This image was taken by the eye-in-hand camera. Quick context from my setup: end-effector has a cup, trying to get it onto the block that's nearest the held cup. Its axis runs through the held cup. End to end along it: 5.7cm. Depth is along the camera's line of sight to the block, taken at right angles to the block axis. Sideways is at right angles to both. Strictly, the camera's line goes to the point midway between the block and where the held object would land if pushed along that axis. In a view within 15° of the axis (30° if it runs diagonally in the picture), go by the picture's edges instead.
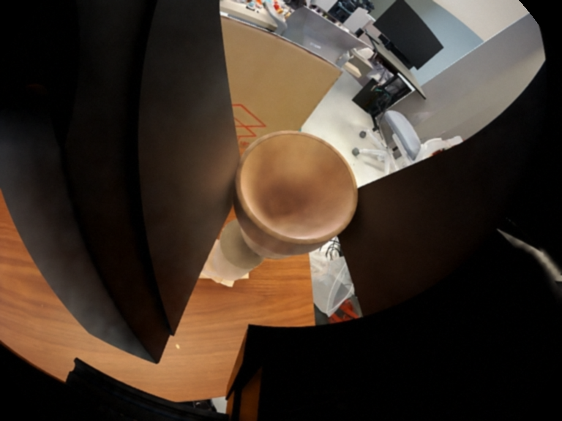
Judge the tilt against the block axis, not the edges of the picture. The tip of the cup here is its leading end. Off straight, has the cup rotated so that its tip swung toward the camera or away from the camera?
Away from the camera
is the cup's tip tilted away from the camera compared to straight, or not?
yes
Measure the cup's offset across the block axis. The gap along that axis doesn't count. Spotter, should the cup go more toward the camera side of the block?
Yes
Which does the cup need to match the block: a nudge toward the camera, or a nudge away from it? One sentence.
It needs a nudge toward the camera.
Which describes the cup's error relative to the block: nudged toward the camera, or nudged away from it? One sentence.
It's nudged away from the camera.
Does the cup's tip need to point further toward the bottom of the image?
No
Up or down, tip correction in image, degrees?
Up 9°
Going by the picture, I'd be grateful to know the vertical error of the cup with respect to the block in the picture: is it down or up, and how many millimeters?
Up, 1.4 mm
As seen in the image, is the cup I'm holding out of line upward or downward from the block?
upward
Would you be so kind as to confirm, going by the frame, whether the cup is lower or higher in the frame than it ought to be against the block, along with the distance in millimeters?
Higher, 1.4 mm
